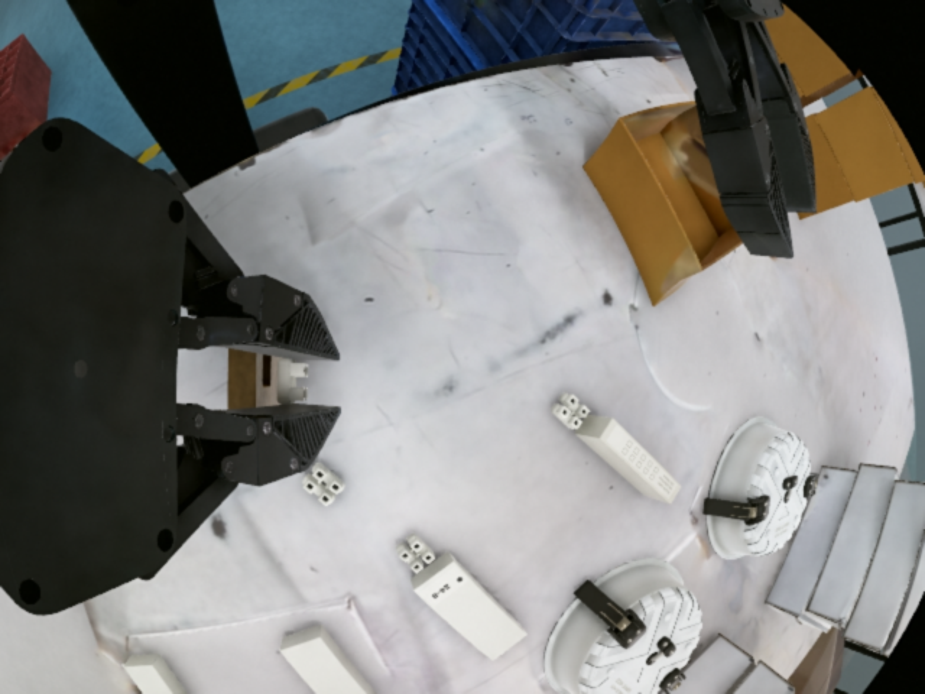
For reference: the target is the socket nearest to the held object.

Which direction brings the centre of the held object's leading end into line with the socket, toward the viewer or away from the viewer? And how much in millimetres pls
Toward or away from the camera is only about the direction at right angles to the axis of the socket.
Hard to tell from this view: probably between 9.0 mm toward and 5.0 mm away. I'd look again from closer, or from another side.

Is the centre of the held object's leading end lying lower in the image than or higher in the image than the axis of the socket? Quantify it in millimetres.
9.5 mm lower

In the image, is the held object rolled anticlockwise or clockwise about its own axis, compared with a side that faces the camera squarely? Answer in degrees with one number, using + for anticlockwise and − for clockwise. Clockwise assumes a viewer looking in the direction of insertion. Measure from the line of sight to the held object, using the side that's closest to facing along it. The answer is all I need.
0

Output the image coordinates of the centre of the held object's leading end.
[279, 381]

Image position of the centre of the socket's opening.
[267, 362]

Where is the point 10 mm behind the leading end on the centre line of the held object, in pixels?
[298, 381]

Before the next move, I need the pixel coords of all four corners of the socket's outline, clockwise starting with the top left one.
[263, 335], [271, 339], [270, 386], [262, 387]

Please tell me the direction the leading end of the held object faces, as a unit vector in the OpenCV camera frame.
[-0.97, -0.03, -0.25]

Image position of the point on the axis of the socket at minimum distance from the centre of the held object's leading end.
[281, 362]

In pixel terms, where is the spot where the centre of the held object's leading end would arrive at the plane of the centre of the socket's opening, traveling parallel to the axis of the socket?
[265, 380]

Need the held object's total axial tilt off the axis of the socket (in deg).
1

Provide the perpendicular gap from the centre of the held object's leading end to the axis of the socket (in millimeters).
10.1
